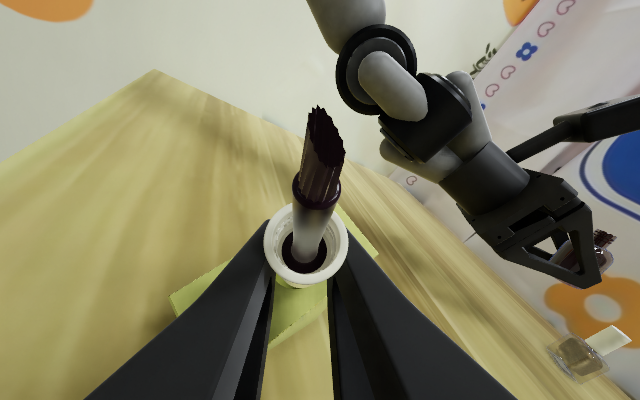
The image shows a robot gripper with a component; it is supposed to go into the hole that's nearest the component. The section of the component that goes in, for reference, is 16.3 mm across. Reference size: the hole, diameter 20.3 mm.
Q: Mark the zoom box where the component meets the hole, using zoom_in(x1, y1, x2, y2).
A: zoom_in(200, 150, 390, 340)
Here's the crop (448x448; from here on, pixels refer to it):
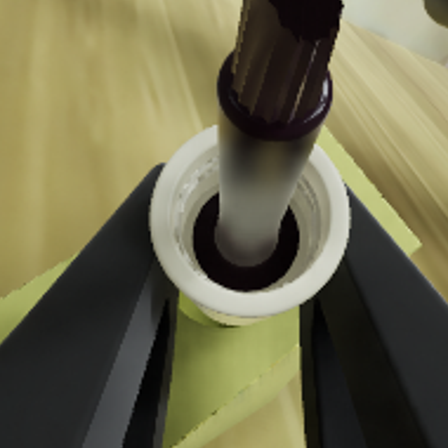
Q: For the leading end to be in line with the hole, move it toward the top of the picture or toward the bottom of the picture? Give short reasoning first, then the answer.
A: Leading end at [238, 270], hole at [226, 263]
Gap along the axis ≈ 7.9 mm
Pushed straight in, it lands at [234, 281]
Its miss has a component of 17.4 px toward the bottom of the picture
Scale that way ≈ 6.09 px/mm
Offset = 17.4 / 6.09 = 2.9 mm
=> Up
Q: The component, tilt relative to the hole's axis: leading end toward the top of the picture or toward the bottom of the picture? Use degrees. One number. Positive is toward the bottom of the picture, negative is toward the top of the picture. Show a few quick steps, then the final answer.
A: Leading end at [238, 270]
50 mm back along its center line: [258, 180]
If it were straight, that would be at [296, 115]
The difference has a component of 65.1 px toward the bottom of the picture
At about 12.79 px/mm, that's 65.1 / 12.79 = 5.1 mm
Its tail end leans asin(5.1 / 50) = 6° that way, so its leading end points toward the top of the picture
=> -6
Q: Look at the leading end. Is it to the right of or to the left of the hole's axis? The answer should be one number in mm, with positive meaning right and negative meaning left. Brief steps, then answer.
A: Leading end at [238, 270], hole at [226, 263]
Gap along the axis ≈ 7.9 mm
Pushed straight in, it lands at [234, 281]
Its miss has a component of 9.7 px right
Scale that way ≈ 6.0 px/mm
Offset = 9.7 / 6.0 = 1.6 mm
=> 1.6
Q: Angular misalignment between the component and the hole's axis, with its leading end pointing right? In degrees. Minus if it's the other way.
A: 3
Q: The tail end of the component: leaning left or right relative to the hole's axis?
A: Left
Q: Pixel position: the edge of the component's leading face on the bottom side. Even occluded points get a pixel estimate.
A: [236, 325]
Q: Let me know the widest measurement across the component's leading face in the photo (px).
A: 107
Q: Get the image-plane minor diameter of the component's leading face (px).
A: 103
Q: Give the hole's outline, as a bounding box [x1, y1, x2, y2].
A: [164, 205, 285, 327]
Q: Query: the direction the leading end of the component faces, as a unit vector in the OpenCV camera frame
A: [-0.10, 0.38, 0.92]
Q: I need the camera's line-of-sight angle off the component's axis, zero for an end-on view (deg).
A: 7
